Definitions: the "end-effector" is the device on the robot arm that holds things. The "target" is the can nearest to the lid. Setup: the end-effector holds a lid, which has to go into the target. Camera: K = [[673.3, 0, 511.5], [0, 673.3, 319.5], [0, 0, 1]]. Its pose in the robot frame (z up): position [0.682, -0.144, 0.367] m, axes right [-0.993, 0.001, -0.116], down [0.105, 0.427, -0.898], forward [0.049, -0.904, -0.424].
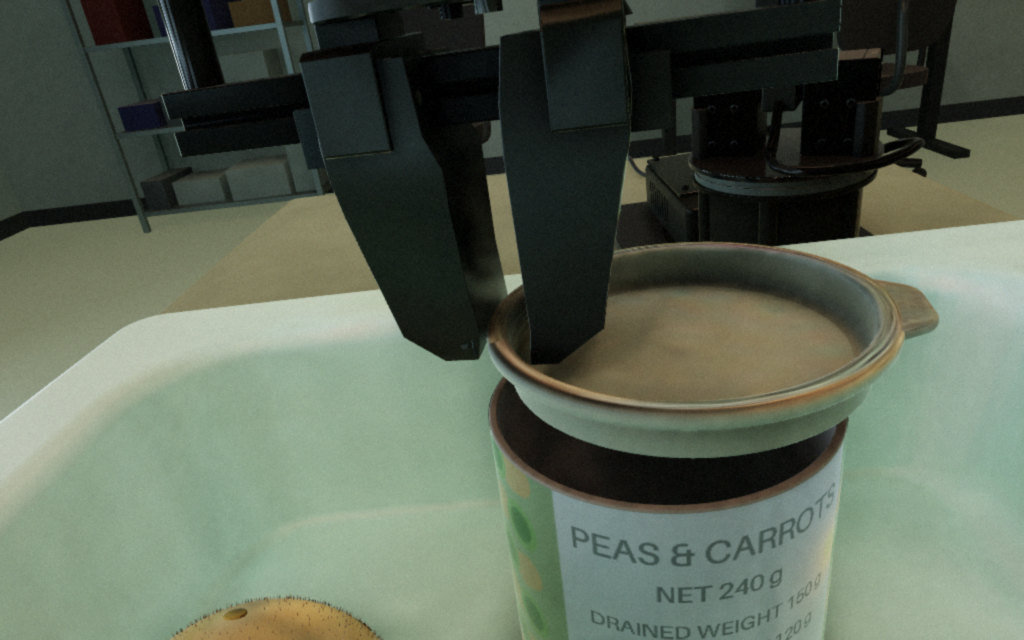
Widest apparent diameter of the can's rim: 340 px
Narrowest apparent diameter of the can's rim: 181 px
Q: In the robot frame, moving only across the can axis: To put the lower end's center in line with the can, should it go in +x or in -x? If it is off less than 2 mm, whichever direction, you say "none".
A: +x
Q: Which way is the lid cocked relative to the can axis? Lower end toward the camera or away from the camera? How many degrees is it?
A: Toward, 1 degree
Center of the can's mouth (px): (658, 393)
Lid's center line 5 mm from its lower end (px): (680, 329)
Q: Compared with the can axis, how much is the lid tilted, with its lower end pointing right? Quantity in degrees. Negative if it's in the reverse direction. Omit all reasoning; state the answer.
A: 1
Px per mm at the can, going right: 5.6
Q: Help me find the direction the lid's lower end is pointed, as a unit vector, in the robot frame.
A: [-0.02, 0.02, -1.00]
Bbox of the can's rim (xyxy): [496, 322, 836, 502]
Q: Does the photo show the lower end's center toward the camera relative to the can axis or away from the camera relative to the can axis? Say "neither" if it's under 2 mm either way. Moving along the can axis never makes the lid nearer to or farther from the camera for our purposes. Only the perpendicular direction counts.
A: Toward
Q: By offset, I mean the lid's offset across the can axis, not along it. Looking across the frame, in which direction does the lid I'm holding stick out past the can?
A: To the right.
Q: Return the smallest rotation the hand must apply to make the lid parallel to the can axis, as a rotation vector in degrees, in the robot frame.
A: [-1, -1, 0]
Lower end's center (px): (681, 355)
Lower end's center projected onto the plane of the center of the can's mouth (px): (682, 404)
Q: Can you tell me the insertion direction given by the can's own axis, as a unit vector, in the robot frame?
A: [0.00, 0.00, -1.00]
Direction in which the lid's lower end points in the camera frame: [0.13, 0.90, 0.41]
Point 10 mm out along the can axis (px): (656, 345)
